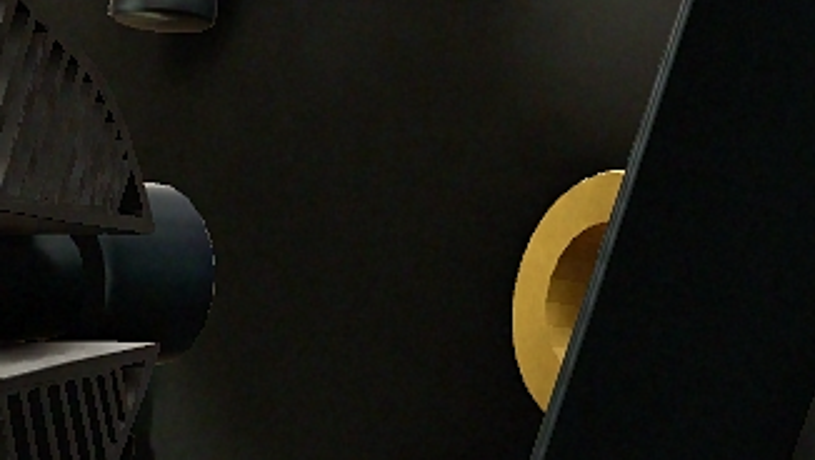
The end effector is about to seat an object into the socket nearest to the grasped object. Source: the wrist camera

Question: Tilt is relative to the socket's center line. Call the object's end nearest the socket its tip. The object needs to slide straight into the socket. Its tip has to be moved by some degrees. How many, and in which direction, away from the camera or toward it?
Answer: 8.0 degrees, toward the camera.
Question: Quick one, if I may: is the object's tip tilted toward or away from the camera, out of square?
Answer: Away
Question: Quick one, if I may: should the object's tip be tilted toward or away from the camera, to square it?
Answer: Toward
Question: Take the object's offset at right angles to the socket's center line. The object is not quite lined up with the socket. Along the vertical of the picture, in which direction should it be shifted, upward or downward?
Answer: Upward
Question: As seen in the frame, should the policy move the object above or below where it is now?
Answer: Above
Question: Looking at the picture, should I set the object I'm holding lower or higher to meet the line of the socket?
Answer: higher
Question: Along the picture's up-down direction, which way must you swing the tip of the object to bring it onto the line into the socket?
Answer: Downward
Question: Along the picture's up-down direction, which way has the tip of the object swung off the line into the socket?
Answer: Upward
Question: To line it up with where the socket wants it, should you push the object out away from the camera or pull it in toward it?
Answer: Pull in
